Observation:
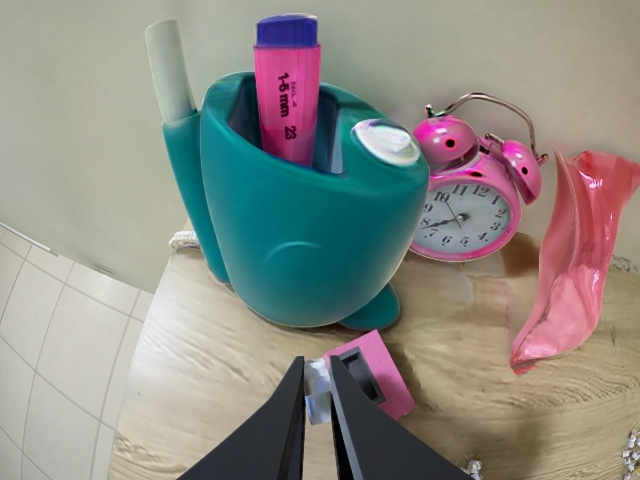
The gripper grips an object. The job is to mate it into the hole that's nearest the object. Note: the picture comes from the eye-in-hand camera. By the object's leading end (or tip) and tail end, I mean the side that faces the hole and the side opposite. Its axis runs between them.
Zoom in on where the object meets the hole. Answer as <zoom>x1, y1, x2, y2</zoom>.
<zoom>210, 280, 410, 480</zoom>
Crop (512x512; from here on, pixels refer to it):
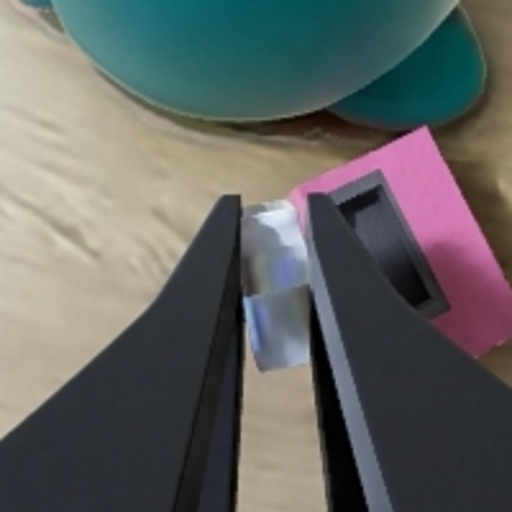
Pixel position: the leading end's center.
(270, 280)
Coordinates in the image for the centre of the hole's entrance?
(386, 254)
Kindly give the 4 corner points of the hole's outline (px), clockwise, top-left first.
(331, 207), (381, 183), (440, 299), (390, 325)
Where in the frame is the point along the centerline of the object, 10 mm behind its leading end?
(281, 300)
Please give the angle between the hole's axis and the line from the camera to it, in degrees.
12°
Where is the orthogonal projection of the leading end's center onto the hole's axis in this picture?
(421, 249)
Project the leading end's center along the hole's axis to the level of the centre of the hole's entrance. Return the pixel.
(262, 277)
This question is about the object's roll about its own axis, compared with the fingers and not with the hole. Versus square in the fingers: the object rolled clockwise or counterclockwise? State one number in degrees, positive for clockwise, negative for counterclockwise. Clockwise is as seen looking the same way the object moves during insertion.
-8
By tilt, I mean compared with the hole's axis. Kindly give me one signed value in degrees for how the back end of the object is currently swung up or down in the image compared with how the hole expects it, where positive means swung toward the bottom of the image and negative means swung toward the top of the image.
+17°
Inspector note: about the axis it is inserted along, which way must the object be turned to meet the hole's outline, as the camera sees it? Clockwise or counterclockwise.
counterclockwise
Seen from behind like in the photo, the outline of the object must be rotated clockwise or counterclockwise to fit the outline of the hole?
counterclockwise
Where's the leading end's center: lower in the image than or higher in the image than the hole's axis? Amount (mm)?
Lower, 4.3 mm
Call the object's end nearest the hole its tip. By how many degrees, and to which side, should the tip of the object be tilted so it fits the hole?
5° to the right
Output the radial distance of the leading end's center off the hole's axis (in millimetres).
24.8 mm
